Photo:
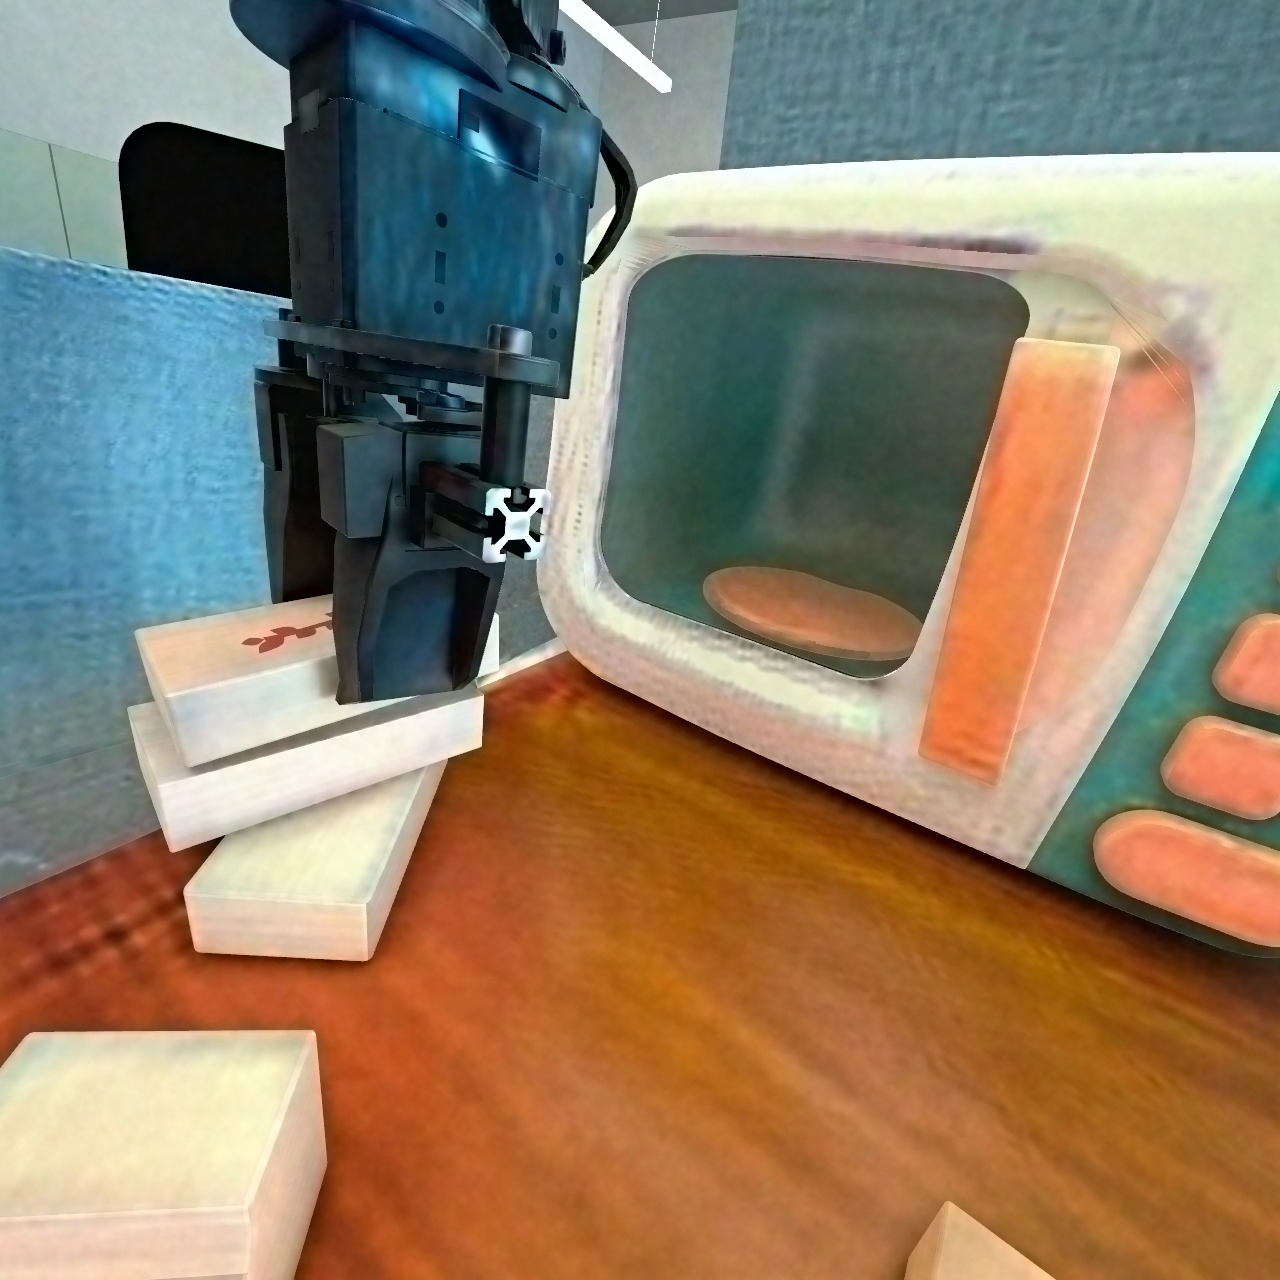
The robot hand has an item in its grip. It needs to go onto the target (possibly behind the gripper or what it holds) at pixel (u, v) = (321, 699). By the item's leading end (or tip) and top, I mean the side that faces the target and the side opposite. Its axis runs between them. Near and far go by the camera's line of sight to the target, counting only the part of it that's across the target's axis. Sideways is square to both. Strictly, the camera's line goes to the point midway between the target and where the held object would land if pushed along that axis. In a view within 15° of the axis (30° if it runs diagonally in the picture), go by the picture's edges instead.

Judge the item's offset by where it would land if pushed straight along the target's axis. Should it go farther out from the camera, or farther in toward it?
Farther in toward the camera, 1 mm.

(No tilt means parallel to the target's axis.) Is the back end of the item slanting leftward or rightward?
It slants leftward.

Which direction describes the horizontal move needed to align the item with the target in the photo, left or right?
Left
